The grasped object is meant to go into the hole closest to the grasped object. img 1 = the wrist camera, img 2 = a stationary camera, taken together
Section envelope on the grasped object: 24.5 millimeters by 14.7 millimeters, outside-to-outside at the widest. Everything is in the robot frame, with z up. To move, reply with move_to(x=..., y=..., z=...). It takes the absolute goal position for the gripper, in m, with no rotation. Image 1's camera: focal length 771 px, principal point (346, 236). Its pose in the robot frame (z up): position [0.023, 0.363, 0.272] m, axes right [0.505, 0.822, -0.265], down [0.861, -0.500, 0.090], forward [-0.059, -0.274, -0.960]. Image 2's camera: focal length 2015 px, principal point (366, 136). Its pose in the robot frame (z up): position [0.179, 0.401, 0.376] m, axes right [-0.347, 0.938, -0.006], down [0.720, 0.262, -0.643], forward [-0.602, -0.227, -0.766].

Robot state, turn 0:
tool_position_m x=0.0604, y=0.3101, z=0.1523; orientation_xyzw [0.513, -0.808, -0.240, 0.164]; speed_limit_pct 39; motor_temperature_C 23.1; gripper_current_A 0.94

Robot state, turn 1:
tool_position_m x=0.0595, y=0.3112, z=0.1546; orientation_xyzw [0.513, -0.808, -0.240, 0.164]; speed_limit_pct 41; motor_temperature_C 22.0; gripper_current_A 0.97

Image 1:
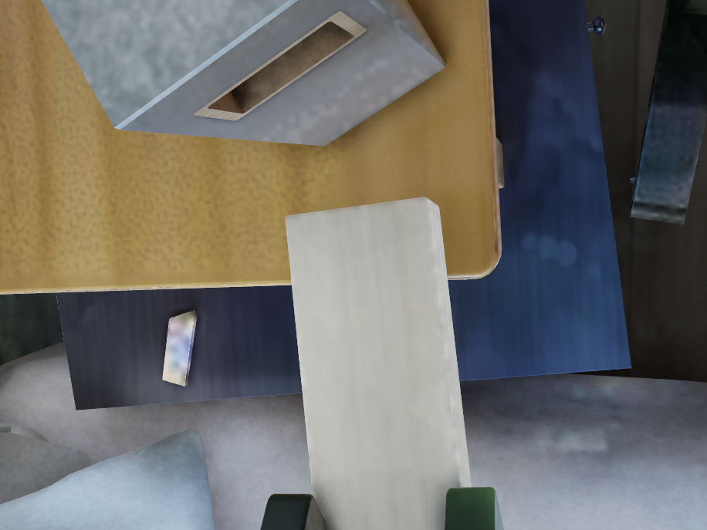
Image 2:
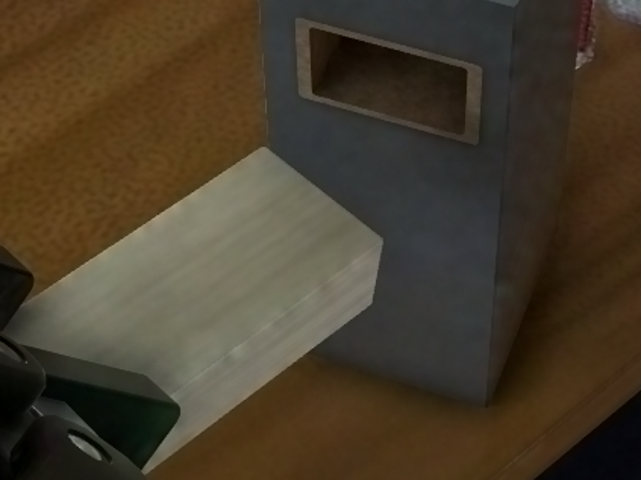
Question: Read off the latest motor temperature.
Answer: 22.0 C
